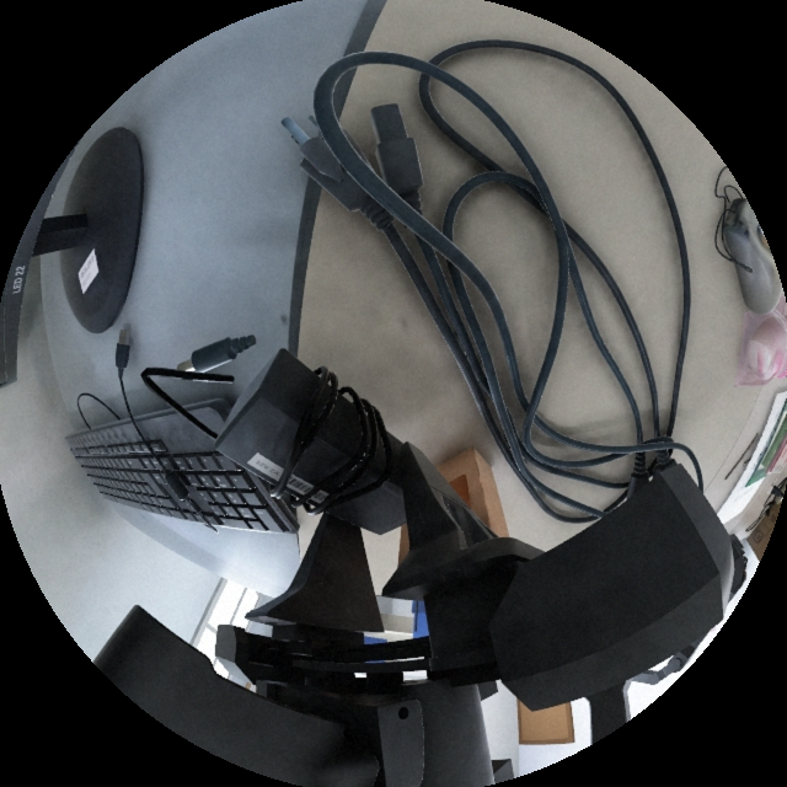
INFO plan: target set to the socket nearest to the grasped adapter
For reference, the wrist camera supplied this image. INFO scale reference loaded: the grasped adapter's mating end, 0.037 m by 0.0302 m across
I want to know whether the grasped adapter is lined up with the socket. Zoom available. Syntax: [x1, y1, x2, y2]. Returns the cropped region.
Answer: [150, 230, 550, 630]
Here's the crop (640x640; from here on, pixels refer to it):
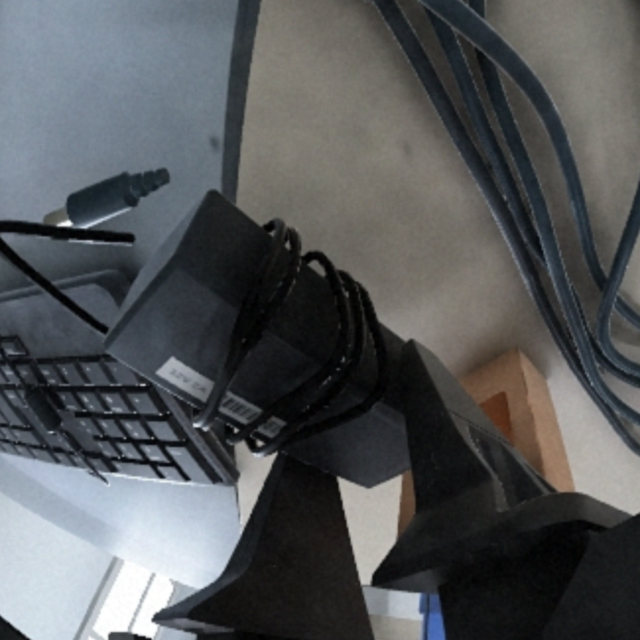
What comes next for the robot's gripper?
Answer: Tilt the grasped adapter's tail end 7.1 degrees toward the top of the picture and 11.9 degrees away from the viewer, pivoting on its leading end. Move the grasped adapter 8.1 mm toward the top of the picture and 1.4 mm away from the viewer. Then guide it straight in.
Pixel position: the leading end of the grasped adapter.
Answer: (407, 431)
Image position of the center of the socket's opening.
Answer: (462, 446)
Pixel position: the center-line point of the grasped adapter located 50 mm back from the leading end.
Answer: (286, 359)
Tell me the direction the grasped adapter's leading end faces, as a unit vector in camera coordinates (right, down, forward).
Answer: [0.65, 0.58, 0.49]
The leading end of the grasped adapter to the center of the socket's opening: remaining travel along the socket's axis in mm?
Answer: 22.7 mm
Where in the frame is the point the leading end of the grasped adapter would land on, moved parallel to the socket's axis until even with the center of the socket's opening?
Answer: (449, 465)
